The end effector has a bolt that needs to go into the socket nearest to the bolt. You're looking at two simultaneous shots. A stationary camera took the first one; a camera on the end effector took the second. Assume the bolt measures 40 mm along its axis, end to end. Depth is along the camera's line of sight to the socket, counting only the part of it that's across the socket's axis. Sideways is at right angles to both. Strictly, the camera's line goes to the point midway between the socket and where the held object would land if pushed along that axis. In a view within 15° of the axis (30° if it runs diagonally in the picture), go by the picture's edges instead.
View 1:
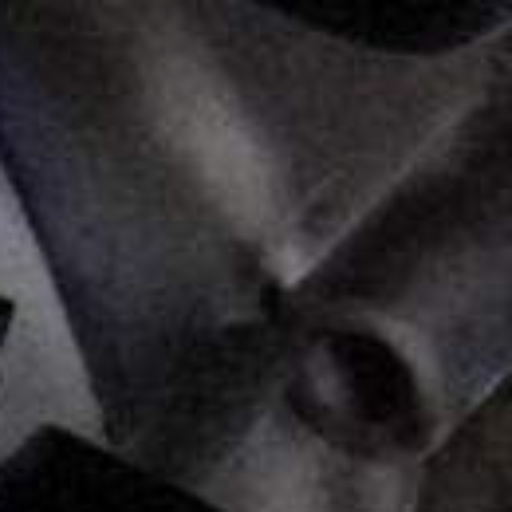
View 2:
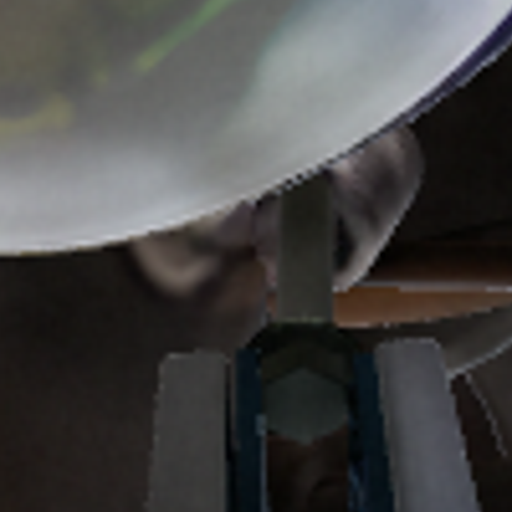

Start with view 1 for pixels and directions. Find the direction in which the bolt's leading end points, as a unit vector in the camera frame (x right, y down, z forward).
[0.34, -0.50, 0.80]
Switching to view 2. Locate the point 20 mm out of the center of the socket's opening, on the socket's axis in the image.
(263, 303)
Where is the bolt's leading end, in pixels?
(306, 192)
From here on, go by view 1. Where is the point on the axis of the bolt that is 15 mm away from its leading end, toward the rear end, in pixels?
(175, 455)
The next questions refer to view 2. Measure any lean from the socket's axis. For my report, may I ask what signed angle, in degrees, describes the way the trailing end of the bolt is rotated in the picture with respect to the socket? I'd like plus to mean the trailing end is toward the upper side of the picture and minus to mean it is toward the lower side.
-9°
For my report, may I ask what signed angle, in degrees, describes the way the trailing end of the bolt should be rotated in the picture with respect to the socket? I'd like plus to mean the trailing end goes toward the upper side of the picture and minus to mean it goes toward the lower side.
+9°
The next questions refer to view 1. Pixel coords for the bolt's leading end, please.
(255, 355)
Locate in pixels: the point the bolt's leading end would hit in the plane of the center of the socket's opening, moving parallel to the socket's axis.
(279, 331)
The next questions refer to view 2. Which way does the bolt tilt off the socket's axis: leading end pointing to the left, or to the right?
left
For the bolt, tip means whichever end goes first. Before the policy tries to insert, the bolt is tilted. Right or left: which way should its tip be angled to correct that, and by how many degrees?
Right, 14 degrees
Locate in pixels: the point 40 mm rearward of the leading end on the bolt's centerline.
(303, 406)
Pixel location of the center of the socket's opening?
(311, 233)
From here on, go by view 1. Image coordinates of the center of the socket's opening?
(351, 379)
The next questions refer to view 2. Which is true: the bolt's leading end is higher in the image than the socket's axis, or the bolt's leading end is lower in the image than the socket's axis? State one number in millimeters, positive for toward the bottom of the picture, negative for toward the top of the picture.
-6
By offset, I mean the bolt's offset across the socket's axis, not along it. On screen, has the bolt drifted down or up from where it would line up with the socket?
Up
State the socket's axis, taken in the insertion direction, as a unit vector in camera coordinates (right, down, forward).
[0.28, -0.26, 0.92]
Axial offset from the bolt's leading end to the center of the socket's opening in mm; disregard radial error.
3 mm
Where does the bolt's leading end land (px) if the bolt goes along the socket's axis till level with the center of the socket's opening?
(313, 183)
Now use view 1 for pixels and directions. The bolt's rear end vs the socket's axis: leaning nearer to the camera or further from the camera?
nearer
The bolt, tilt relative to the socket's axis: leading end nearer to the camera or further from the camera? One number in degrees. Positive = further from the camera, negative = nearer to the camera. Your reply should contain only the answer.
16
